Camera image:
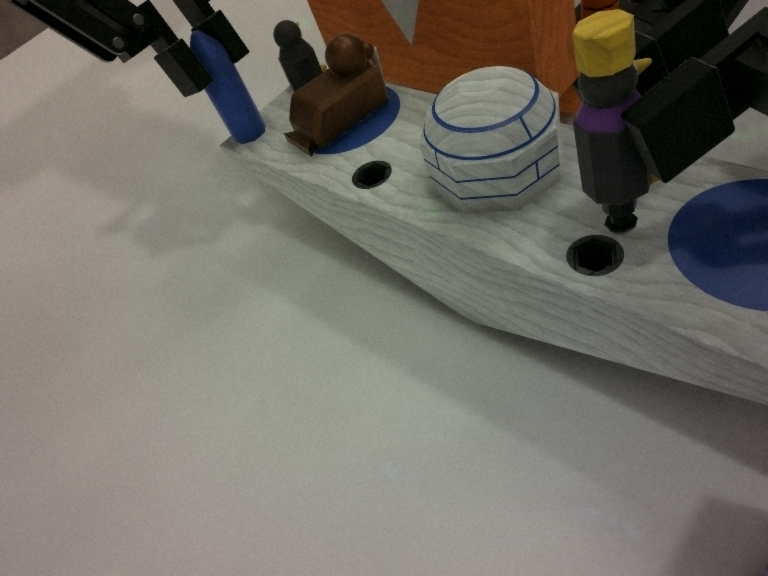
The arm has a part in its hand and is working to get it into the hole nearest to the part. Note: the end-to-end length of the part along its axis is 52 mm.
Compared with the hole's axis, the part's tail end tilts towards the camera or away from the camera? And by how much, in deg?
Away, 4 degrees
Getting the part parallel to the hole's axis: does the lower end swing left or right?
Left
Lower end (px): (621, 228)
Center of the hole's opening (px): (594, 255)
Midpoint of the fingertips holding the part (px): (606, 140)
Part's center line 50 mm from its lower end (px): (603, 31)
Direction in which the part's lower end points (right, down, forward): [0.33, 0.67, 0.67]
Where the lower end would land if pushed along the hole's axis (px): (621, 252)
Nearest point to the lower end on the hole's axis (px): (594, 231)
